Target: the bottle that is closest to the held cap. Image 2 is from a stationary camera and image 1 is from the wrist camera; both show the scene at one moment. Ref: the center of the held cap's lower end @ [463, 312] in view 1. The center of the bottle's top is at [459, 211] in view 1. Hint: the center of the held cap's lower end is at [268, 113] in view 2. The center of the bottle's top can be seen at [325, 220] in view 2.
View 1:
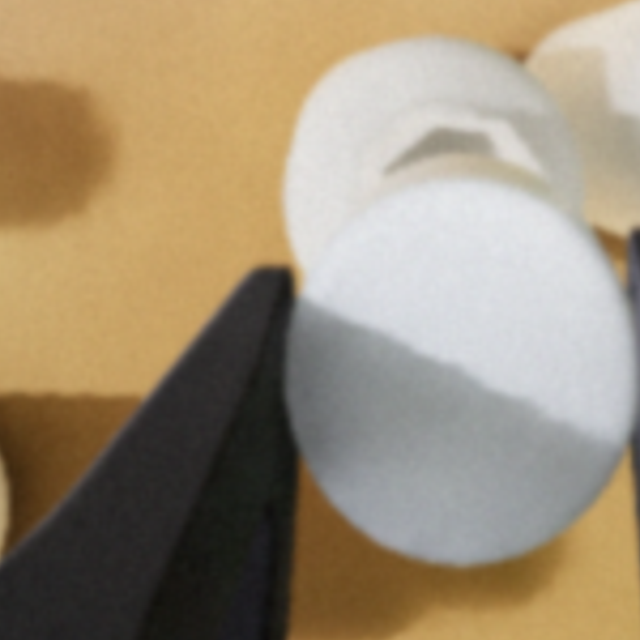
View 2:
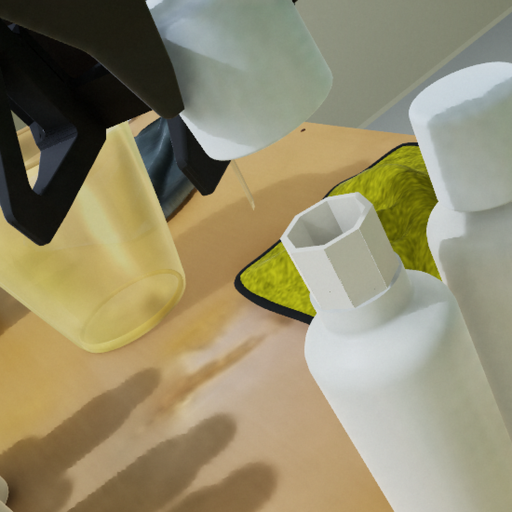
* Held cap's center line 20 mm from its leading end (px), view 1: [463, 361]
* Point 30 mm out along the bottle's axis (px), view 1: [494, 247]
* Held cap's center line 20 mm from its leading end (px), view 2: [200, 3]
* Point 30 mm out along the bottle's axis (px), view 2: [256, 80]
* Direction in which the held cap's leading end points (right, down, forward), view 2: [0.45, 0.63, 0.63]
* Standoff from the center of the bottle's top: 25.8 mm
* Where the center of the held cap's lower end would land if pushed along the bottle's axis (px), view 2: [329, 235]
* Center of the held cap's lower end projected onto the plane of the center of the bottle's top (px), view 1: [437, 270]
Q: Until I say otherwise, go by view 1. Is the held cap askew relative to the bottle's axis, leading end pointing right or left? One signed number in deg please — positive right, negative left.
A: 6
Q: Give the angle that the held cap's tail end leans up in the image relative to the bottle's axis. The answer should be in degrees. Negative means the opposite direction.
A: 0
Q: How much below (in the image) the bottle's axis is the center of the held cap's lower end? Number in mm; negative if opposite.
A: 5.5
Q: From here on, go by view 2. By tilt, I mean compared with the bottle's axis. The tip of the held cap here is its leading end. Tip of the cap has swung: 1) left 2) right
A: 2
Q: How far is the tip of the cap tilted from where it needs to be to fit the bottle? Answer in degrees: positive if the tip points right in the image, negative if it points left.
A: +5°
